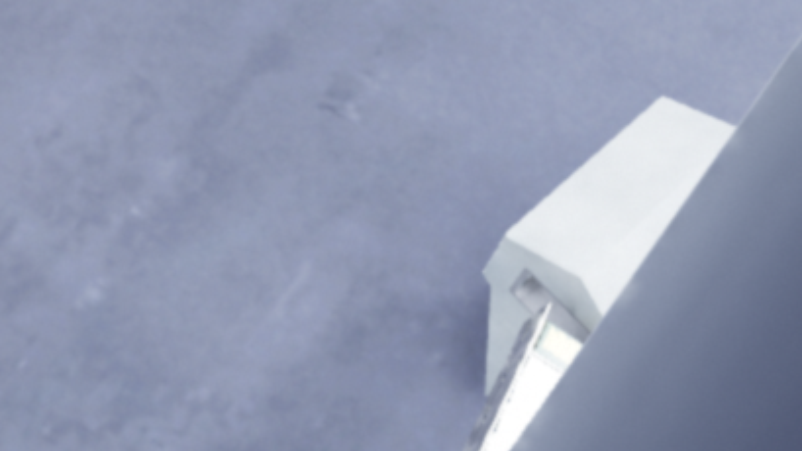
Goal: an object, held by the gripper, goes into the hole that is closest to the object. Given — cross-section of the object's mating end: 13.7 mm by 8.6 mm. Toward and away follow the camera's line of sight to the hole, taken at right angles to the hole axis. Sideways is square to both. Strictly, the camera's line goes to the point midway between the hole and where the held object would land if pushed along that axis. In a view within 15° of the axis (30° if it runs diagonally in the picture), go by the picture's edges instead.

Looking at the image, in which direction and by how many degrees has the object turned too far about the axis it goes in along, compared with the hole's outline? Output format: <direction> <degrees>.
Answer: clockwise 8

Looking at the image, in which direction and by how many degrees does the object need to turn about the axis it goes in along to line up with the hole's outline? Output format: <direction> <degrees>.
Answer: counterclockwise 8

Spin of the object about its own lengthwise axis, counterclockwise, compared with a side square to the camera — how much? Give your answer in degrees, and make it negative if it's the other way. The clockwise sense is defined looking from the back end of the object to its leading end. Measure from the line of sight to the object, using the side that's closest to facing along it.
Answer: -17

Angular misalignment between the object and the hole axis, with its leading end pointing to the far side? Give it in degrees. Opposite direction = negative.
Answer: +10

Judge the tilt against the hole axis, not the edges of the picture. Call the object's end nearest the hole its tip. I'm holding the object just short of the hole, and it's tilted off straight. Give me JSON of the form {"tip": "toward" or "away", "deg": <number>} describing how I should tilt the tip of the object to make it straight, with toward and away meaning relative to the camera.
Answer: {"tip": "toward", "deg": 10}

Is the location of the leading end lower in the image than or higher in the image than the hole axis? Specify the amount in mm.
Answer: 4.4 mm lower

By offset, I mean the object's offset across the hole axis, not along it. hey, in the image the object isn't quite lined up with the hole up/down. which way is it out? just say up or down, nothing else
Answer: down

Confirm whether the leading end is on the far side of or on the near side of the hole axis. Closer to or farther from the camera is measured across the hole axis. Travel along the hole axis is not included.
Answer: near side

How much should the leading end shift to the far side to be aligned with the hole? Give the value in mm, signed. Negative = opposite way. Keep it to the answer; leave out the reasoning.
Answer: +7.8

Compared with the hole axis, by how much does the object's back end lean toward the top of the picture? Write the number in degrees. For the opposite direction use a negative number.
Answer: -18

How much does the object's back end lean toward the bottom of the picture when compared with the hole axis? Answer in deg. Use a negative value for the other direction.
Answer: +18
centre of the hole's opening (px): [551, 313]
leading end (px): [572, 331]
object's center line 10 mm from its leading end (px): [550, 379]
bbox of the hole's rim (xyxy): [513, 271, 591, 354]
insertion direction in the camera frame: [0.68, -0.62, 0.40]
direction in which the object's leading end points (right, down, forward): [0.38, -0.75, 0.55]
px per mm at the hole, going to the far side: 2.6
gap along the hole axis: 3.3 mm
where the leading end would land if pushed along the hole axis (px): [585, 318]
